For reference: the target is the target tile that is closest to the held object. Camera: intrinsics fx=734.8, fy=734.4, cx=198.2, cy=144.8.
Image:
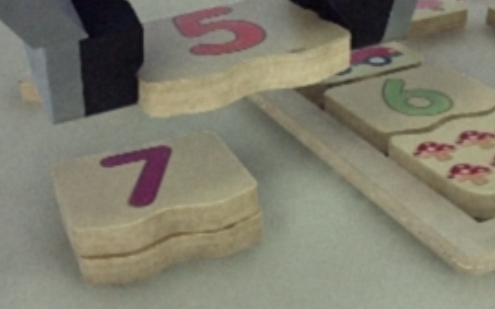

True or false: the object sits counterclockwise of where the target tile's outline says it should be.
True.

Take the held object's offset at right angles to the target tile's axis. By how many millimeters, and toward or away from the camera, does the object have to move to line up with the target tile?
7.2 mm away from the camera.

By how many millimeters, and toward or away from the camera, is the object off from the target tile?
7.2 mm toward the camera.

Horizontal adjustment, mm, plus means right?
-15.1 mm

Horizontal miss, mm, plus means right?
15.1 mm

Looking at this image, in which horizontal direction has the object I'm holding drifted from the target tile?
To the right.
